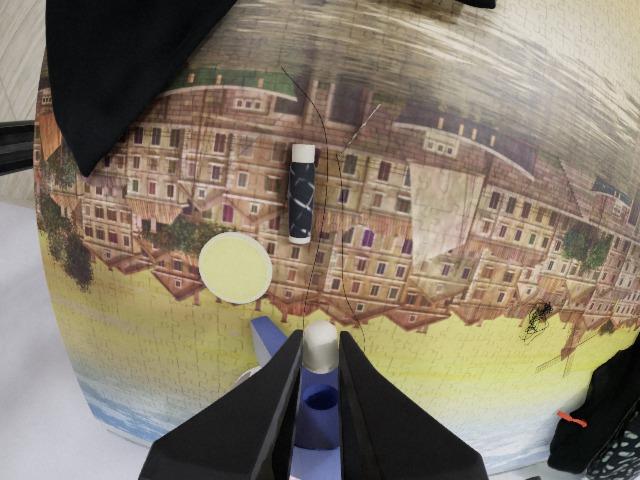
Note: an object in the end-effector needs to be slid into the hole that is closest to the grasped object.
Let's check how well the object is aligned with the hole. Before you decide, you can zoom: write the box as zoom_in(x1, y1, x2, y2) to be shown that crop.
zoom_in(200, 280, 370, 450)
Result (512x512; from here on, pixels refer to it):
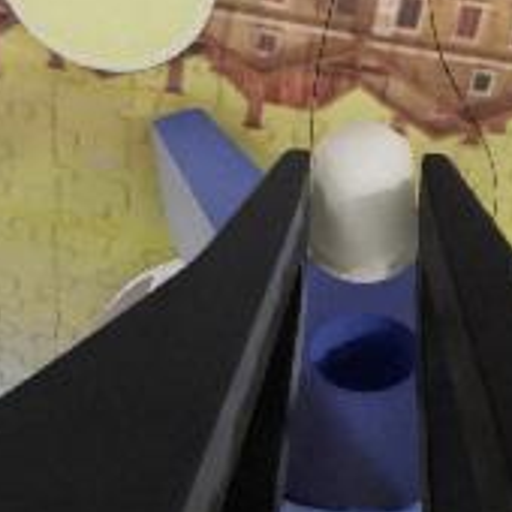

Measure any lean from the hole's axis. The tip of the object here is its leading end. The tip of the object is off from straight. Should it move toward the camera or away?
toward

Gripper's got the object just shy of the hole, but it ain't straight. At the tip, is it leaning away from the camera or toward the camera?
Away

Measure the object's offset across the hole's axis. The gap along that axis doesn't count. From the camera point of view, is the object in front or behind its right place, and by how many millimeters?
In front, 5.0 mm

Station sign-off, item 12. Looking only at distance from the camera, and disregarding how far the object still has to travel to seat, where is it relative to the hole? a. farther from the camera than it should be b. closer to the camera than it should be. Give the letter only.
b
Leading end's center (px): (363, 234)
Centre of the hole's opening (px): (365, 350)
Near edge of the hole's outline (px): (365, 392)
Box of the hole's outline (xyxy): [310, 313, 420, 391]
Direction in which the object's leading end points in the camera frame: [0.01, 0.86, 0.51]
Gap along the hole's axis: 29.2 mm
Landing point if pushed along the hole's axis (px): (363, 374)
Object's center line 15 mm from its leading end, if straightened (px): (363, 142)
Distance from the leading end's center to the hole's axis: 5.0 mm
